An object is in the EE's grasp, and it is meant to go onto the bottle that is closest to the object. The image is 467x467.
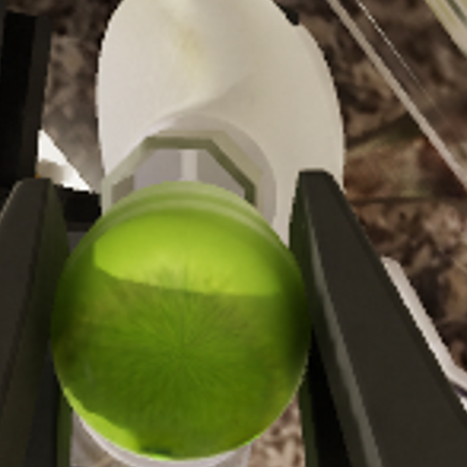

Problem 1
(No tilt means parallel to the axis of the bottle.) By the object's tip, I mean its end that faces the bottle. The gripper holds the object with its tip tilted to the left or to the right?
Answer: The tip is tilted to the left.

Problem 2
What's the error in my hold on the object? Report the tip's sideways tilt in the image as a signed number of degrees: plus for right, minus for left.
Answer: -10°

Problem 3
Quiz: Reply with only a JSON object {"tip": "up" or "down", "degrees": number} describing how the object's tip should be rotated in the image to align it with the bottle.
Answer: {"tip": "up", "degrees": 4}

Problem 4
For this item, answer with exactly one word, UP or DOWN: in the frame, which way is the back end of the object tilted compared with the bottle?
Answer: UP

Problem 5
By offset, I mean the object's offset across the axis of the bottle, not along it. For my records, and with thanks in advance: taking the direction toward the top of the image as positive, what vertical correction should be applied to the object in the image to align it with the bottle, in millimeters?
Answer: +8 mm

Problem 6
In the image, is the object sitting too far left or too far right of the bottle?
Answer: Right

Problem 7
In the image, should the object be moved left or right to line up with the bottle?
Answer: Left

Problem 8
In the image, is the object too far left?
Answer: No
